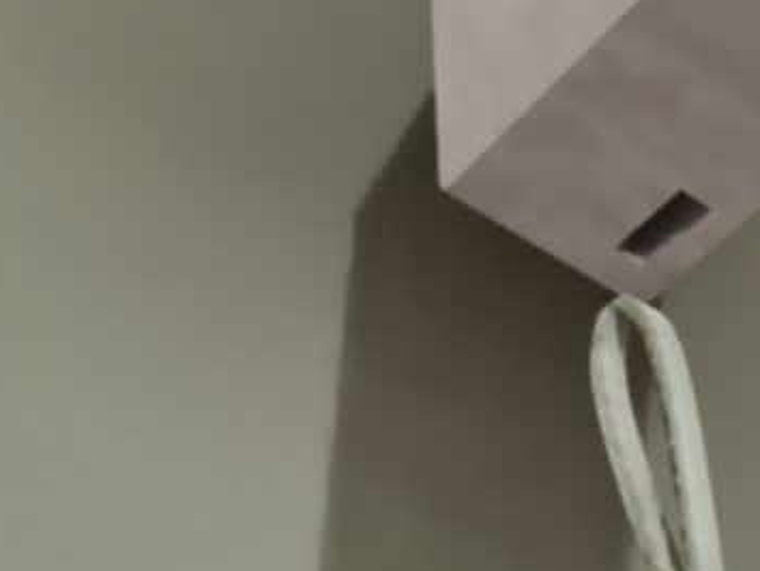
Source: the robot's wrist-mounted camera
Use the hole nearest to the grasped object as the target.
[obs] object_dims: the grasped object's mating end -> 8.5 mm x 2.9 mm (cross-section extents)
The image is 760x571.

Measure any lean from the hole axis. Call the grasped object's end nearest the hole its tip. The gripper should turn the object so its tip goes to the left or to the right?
So the tip goes to the right.
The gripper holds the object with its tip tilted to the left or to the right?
The tip is tilted to the left.
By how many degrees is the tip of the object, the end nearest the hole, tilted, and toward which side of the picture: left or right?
5° to the left
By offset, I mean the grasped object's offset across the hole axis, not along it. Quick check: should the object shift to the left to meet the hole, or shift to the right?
It should shift to the right.
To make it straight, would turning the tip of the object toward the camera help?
No
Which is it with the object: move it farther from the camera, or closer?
Move it farther from the camera, 6.0 mm.
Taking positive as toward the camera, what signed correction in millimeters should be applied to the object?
-6.0 mm
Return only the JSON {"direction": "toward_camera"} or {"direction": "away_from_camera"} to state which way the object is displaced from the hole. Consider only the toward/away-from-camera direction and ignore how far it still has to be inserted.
{"direction": "toward_camera"}
